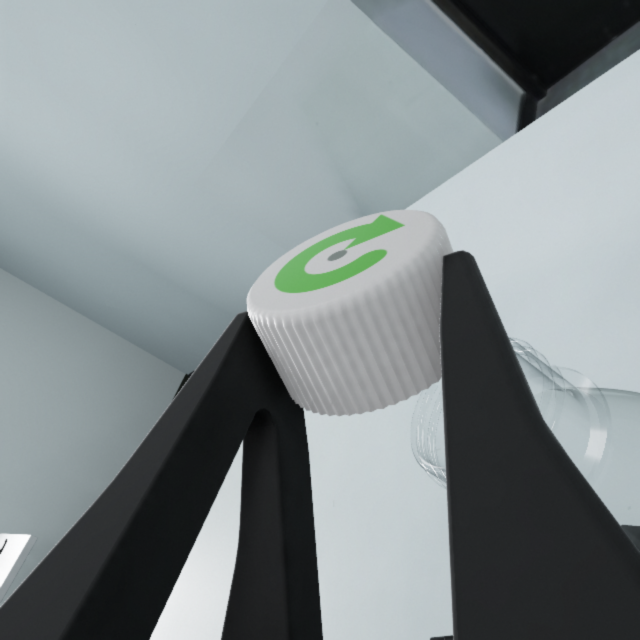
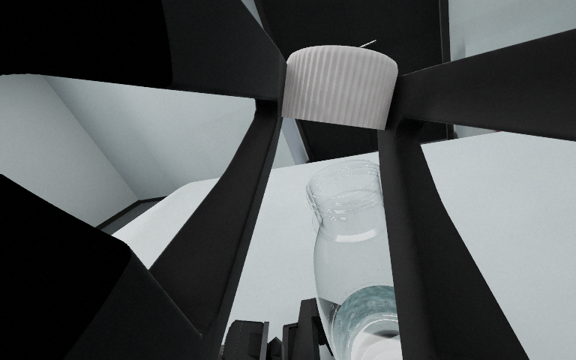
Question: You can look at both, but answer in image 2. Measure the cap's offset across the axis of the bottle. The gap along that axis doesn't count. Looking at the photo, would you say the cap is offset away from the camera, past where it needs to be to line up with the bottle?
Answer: No
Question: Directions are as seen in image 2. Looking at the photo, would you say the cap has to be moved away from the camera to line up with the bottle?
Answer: Yes
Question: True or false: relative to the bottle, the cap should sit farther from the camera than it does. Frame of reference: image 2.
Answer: True
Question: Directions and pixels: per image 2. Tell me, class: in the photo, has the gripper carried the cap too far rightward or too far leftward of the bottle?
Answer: It has carried it too far rightward.
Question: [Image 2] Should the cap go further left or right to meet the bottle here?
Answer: left
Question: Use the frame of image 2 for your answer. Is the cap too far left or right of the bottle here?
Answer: right
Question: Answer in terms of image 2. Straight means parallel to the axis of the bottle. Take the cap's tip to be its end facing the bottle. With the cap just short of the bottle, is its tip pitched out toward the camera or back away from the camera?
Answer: Out toward the camera
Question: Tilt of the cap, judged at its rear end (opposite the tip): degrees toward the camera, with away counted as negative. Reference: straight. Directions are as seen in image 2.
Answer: -13°
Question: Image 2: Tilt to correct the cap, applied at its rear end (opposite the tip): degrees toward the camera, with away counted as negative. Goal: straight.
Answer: 13°
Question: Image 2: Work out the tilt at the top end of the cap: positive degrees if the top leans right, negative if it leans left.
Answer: +26°
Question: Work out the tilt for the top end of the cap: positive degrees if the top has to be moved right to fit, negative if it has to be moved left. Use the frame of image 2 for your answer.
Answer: -26°
